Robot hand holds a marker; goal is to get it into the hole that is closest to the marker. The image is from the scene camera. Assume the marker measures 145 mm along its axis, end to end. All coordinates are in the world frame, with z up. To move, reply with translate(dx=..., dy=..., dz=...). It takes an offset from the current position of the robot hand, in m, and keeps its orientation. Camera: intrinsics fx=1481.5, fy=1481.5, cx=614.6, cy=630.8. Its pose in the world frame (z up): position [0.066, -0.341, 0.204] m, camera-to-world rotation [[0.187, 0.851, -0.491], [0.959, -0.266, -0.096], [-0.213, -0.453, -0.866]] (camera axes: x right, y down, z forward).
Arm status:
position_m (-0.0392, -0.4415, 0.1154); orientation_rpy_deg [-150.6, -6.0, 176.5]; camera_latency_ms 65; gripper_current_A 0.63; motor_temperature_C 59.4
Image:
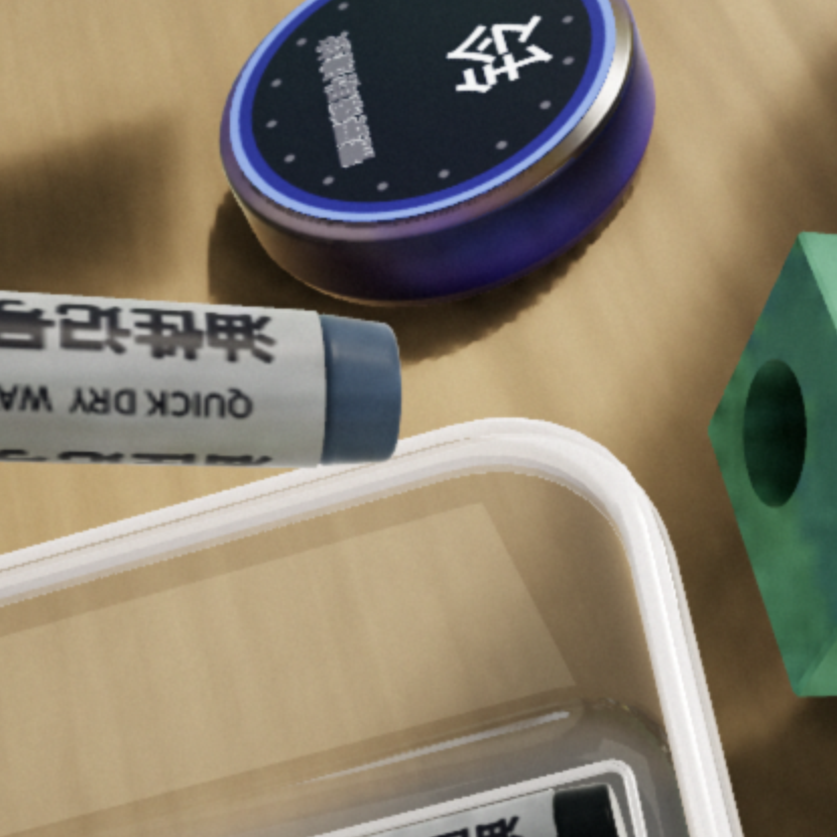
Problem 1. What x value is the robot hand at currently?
-0.0392 m
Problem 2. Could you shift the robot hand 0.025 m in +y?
translate(dx=0.0000, dy=0.0250, dz=0.0000)
